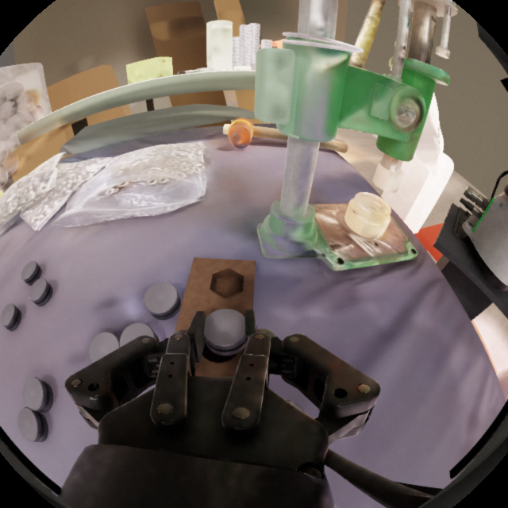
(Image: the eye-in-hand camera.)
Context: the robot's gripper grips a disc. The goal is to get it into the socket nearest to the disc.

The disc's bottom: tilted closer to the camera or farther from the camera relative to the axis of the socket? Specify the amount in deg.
Closer, 11°
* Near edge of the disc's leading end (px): [232, 355]
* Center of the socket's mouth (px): [219, 341]
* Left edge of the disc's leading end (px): [205, 342]
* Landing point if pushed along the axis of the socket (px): [227, 339]

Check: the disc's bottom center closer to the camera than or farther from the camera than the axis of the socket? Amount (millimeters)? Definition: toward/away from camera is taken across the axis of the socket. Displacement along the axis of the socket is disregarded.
Farther, 0.5 mm
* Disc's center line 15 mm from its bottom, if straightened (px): [225, 330]
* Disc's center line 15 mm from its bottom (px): [224, 326]
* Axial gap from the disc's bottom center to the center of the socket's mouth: 3.8 mm
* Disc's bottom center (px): [226, 337]
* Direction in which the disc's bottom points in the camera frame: [0.00, 0.81, 0.59]
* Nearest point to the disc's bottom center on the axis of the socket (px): [218, 340]
